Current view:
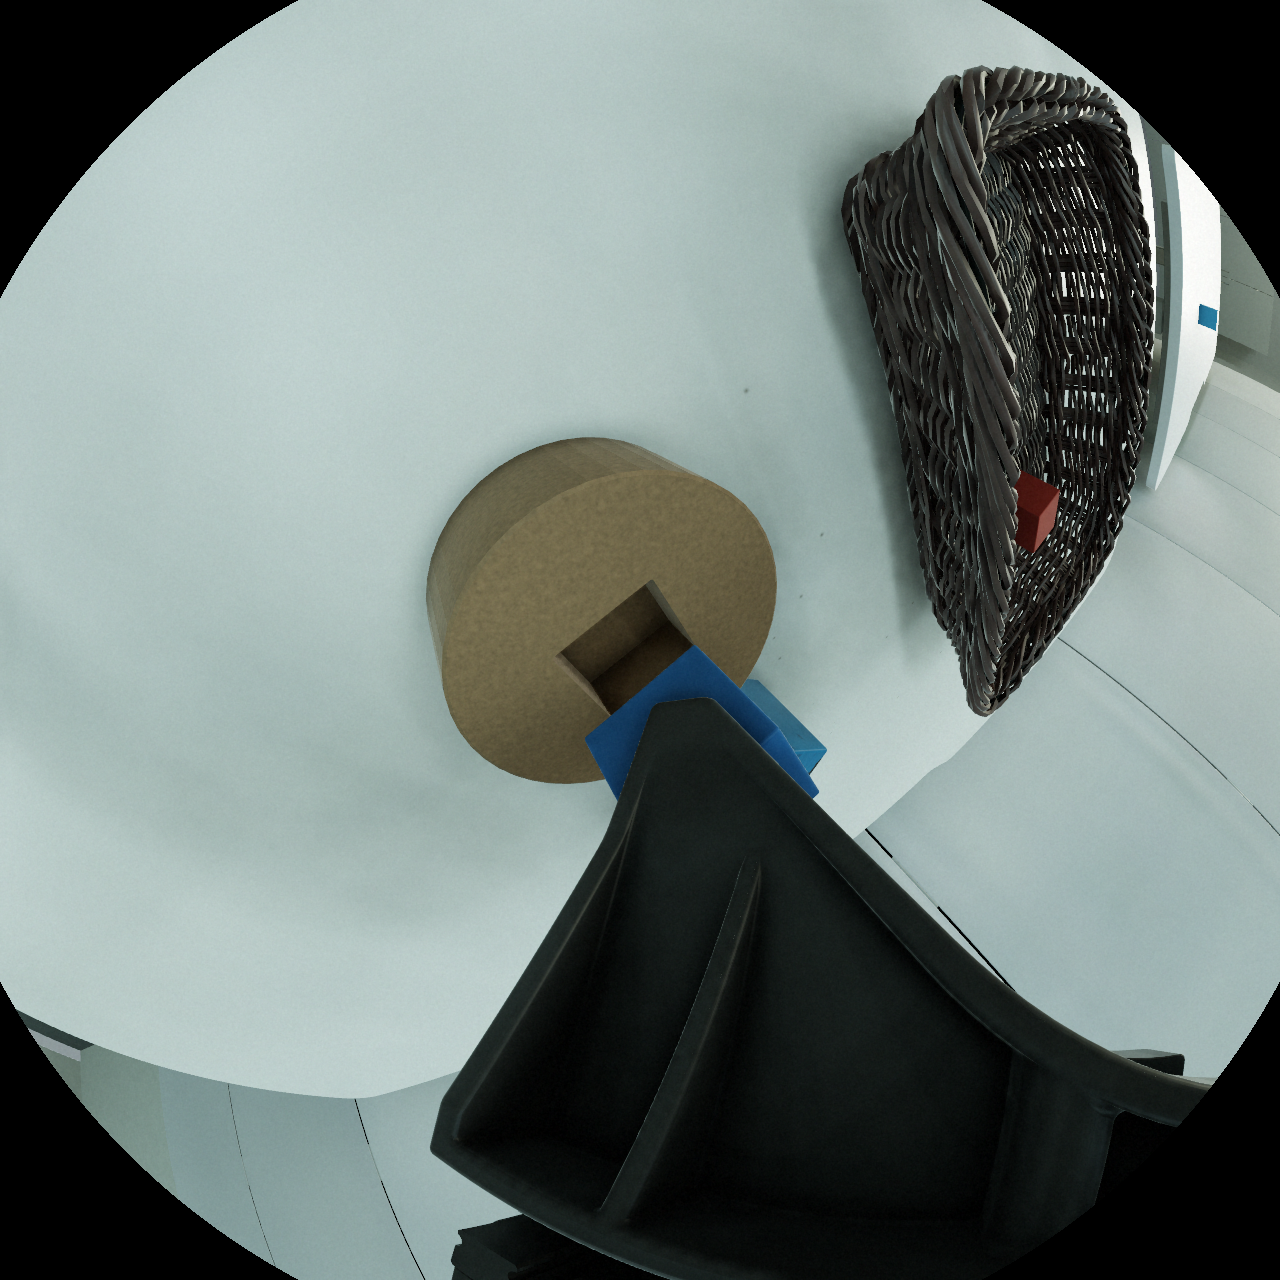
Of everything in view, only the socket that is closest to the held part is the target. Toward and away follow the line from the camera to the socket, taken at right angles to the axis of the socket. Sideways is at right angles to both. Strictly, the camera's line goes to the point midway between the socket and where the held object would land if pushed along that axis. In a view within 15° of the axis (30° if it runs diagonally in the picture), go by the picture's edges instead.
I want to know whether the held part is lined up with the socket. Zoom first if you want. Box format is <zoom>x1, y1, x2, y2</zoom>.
<zoom>420, 460, 810, 850</zoom>
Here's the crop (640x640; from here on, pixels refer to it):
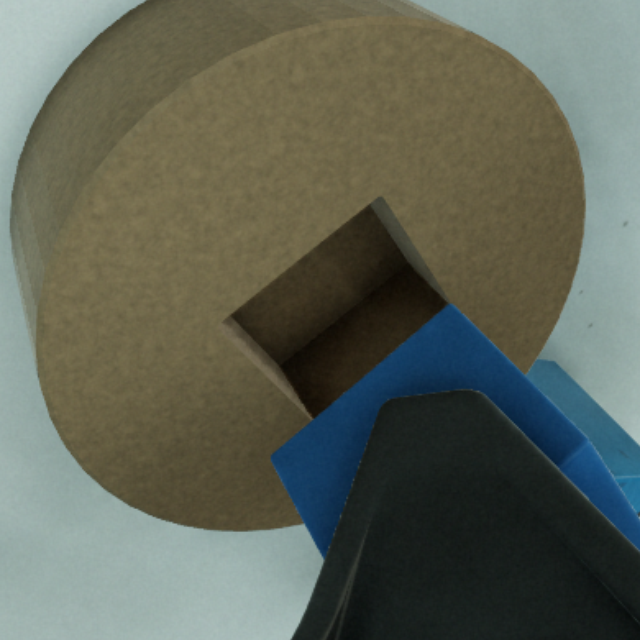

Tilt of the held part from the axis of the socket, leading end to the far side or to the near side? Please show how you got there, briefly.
Leading end at (413, 436)
10 mm back along its center line: (449, 483)
If it were straight, that would be at (451, 486)
The difference has a component of 3.5 px to the near side
At about 4.23 px/mm, that's 3.5 / 4.23 = 0.8 mm
Its tail end leans asin(0.8 / 10) = 5° that way, so its leading end points to the far side
Final answer: far side

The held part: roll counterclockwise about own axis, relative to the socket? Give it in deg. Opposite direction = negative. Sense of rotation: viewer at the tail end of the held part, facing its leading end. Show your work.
Across its leading end, its midline runs from (330, 505) to (497, 364)
Matched to the socket, that would run from (327, 503) to (499, 366)
So it's rolled about 2° counterclockwise
Final answer: 2

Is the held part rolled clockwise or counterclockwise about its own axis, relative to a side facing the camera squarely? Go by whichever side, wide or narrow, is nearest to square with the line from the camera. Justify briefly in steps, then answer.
Across its leading end, its midline runs from (330, 505) to (497, 364)
Square to the camera, that would run from (325, 501) to (500, 369)
So it's rolled about 5° counterclockwise
Final answer: counterclockwise

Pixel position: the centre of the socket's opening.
(346, 319)

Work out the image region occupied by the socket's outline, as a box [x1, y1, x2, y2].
[216, 194, 457, 425]

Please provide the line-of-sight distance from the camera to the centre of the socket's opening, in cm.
12.8 cm

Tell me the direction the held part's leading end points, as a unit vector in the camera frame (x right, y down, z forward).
[-0.41, -0.47, 0.78]

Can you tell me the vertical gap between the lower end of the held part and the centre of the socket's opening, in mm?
26.5 mm

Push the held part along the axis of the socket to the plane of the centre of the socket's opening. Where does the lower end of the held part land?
(330, 326)
